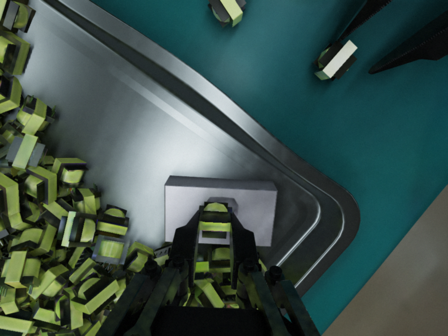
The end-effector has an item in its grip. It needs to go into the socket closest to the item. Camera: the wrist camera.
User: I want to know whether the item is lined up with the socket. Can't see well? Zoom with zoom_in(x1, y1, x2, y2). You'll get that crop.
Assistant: zoom_in(160, 150, 260, 250)
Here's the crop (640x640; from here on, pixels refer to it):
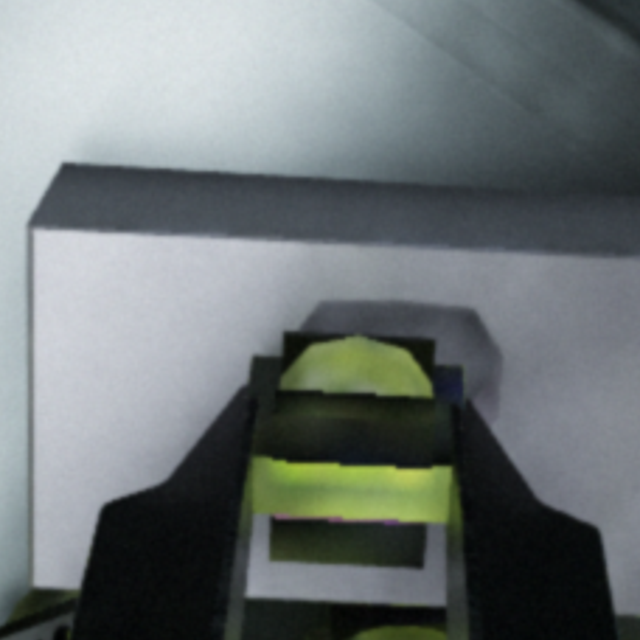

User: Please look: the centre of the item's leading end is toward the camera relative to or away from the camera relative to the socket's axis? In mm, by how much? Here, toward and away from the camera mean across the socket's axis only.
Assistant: toward, 1 mm

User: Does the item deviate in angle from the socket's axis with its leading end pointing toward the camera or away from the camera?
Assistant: toward

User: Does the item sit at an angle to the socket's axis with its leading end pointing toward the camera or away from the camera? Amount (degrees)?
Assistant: toward, 10°
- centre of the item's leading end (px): [356, 387]
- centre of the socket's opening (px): [392, 381]
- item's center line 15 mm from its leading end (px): [351, 469]
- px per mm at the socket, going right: 8.6
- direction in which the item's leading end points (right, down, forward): [0.01, -0.45, 0.89]
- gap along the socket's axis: 3 mm
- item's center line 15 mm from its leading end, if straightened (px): [353, 447]
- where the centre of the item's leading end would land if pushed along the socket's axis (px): [357, 376]
